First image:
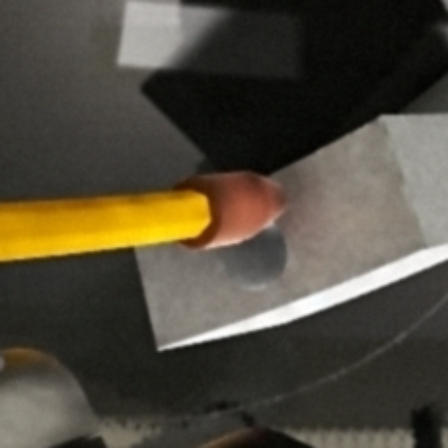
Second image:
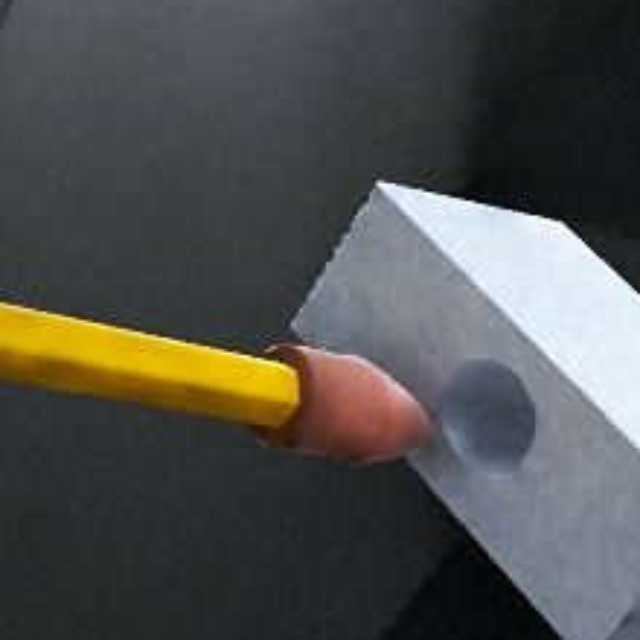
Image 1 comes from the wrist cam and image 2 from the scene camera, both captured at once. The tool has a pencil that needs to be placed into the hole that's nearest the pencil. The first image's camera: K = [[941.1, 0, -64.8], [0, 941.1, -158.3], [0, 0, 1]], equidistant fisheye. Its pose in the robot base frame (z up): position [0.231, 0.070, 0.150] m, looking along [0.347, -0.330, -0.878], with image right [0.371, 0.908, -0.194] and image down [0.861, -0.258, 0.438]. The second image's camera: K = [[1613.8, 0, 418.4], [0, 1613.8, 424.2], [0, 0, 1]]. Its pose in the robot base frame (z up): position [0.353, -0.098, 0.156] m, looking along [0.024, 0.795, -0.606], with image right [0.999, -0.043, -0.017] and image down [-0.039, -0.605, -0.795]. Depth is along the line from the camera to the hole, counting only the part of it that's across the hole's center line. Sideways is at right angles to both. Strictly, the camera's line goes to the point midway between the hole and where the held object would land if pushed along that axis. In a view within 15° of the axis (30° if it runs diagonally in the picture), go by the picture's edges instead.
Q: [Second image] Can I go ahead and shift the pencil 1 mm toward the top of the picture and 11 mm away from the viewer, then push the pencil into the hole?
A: No. That move goes the wrong way. Swing the pencil's back end 5° toward the bottom of the picture, pivoting on its leading end. Shift the pencil 1 mm toward the top of the picture and 11 mm toward the viewer. Then guide it straight in.
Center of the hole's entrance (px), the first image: [254, 254]
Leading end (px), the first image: [270, 202]
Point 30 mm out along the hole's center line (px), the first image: [131, 270]
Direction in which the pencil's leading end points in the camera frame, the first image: [0.80, 0.21, 0.57]
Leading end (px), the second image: [410, 420]
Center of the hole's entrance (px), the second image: [486, 415]
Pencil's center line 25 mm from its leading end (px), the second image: [259, 391]
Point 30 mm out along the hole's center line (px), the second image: [310, 405]
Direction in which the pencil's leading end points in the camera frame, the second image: [0.66, 0.13, 0.74]
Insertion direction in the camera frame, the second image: [0.64, 0.03, 0.77]
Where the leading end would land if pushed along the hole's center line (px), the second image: [418, 421]
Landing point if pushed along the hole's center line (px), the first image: [275, 202]
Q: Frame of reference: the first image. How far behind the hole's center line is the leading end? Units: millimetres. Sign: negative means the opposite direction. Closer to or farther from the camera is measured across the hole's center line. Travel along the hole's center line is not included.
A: -6
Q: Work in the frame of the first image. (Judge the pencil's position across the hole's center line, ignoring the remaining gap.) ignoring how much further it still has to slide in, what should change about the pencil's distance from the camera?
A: make it farther
